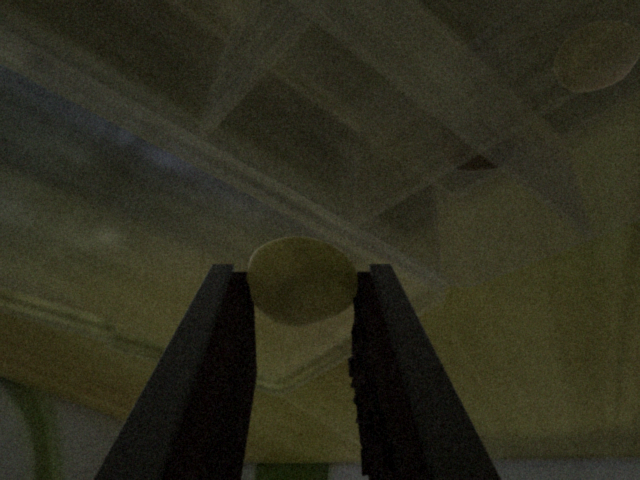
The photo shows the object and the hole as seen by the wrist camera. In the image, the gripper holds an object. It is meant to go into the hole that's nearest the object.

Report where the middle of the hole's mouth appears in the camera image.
[338, 146]

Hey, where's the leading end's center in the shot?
[300, 269]

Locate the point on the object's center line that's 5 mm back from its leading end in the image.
[299, 292]

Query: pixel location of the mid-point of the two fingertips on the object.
[302, 324]

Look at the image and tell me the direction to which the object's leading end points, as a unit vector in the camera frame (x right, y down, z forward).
[0.03, -0.65, 0.76]

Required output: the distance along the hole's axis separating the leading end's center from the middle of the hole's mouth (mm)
18.7 mm

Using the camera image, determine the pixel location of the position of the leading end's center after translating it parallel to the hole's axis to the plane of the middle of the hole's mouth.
[310, 177]

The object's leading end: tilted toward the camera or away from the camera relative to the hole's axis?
Away

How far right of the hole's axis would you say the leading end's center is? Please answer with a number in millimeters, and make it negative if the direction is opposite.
-4.3

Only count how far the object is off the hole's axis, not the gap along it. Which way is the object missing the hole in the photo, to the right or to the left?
It's missing it to the left.

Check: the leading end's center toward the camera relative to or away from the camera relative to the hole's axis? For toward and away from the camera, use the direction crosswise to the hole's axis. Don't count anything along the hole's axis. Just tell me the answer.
Away

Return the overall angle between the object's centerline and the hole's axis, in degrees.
15°
